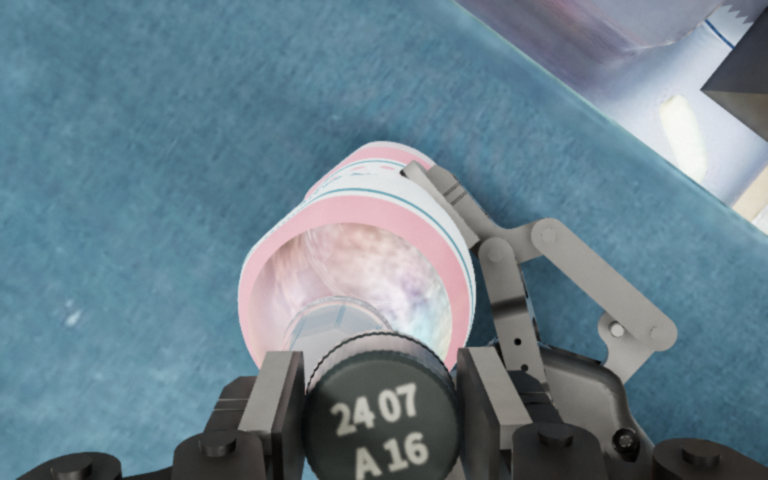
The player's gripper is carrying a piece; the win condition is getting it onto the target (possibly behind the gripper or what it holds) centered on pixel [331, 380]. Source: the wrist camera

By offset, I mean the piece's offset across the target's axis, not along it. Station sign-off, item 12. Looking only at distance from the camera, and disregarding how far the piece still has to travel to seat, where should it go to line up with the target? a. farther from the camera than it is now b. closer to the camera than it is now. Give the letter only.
b

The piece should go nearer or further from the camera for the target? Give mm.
Nearer, 0.7 mm.

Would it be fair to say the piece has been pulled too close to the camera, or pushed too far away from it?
pushed

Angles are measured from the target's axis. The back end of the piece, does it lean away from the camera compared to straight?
No

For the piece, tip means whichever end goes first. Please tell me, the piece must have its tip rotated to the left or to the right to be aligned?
To the right.

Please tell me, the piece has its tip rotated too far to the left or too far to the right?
Too far to the left.

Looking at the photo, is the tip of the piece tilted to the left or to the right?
To the left.

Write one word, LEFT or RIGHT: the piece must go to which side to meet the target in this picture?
LEFT

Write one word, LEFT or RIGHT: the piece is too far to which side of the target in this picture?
RIGHT
